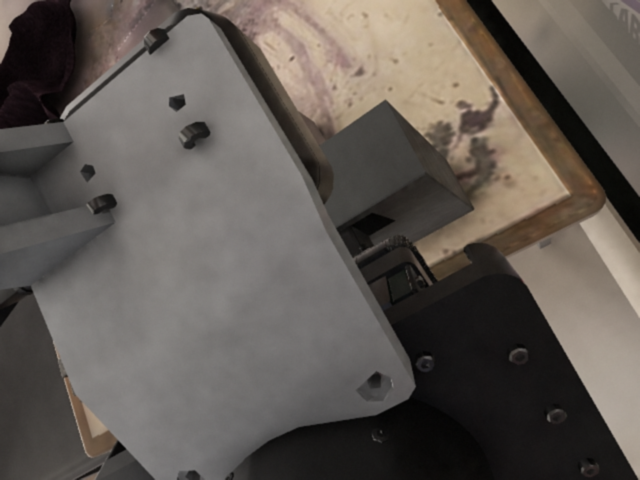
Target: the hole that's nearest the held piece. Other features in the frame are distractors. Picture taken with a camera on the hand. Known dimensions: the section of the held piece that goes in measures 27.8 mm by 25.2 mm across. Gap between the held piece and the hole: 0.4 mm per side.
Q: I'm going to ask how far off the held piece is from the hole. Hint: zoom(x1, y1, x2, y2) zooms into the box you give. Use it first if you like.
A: zoom(230, 130, 450, 350)
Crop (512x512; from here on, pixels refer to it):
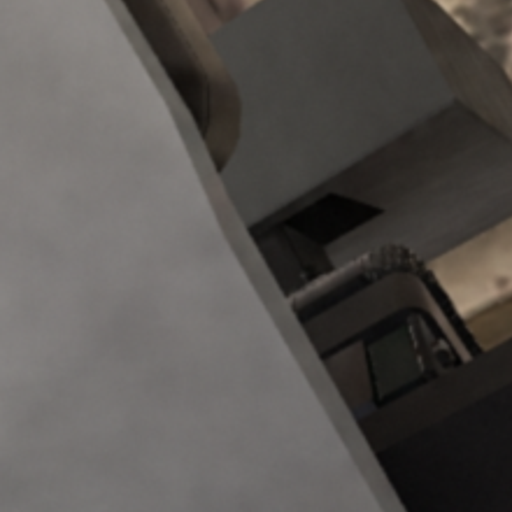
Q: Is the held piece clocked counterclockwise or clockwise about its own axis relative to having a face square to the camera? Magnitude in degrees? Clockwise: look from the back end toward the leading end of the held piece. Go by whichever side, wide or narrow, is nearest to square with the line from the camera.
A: 14 degrees counterclockwise
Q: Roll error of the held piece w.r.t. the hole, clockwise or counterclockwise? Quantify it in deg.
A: 8 degrees clockwise
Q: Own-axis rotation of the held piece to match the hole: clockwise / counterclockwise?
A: Counterclockwise
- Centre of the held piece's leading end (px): (242, 265)
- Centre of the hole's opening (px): (299, 238)
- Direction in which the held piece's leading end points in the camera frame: [-0.40, -0.87, 0.27]
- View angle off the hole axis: 75 degrees
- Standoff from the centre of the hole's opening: 0.1 mm
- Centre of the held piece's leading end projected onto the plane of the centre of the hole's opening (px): (242, 264)
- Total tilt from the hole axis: 0 degrees
